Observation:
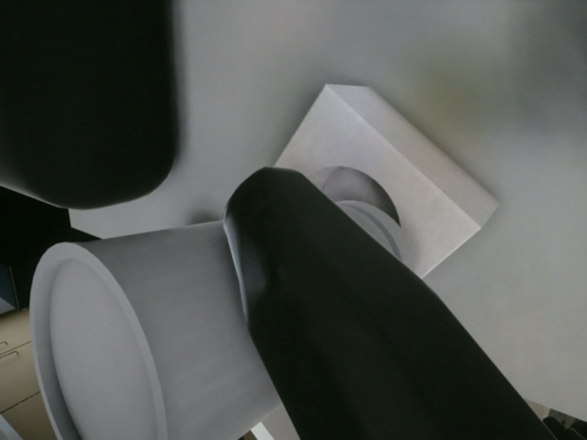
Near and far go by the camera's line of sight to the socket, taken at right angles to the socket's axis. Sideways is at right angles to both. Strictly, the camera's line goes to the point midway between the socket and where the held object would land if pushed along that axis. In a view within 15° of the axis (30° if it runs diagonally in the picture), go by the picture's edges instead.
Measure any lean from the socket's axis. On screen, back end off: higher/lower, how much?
Higher, 7°
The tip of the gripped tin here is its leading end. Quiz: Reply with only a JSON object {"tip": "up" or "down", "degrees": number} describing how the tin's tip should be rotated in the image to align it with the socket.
{"tip": "up", "degrees": 7}
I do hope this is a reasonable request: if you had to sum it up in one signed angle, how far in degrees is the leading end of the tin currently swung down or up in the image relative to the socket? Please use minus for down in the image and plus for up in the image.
-7°
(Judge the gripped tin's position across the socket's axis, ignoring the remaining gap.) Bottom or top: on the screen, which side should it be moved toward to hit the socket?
top
